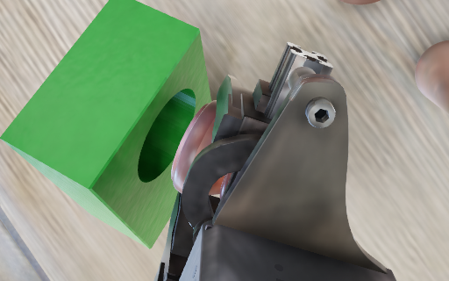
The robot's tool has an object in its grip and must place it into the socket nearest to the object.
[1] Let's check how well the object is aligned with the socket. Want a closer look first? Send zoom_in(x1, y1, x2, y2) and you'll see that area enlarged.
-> zoom_in(60, 0, 270, 210)
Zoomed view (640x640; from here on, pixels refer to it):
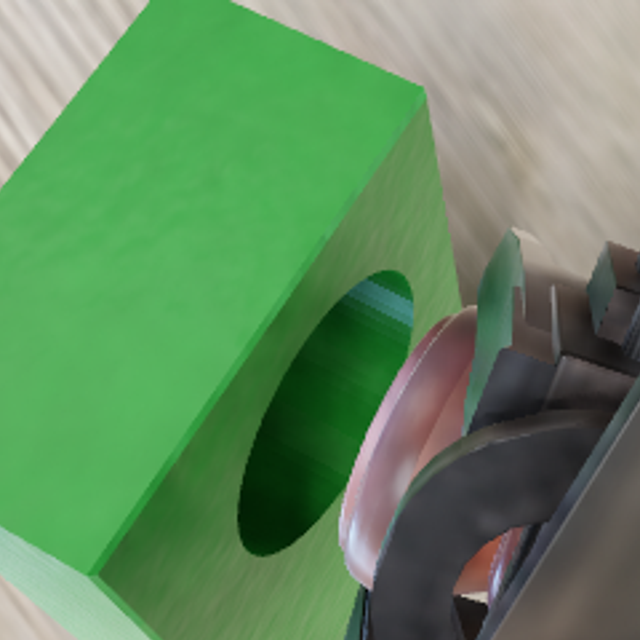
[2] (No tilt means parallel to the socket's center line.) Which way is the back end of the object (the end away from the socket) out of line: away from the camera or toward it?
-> Away from the camera
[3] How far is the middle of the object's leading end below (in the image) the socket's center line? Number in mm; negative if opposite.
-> -1.9
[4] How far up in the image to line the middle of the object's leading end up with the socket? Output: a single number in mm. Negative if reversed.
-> -1.9
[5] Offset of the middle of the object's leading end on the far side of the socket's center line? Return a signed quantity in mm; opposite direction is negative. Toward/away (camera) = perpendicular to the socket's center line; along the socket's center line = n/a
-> -5.1
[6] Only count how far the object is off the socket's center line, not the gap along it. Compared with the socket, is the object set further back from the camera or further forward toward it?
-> Further forward
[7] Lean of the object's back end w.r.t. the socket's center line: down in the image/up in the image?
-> up
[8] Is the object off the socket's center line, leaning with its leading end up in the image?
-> no
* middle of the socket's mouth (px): [331, 415]
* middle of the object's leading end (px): [400, 432]
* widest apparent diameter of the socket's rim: 317 px
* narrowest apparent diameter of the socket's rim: 109 px
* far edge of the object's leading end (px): [424, 445]
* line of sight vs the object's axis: 77°
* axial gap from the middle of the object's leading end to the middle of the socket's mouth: 10.2 mm
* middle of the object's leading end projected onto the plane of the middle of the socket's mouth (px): [324, 393]
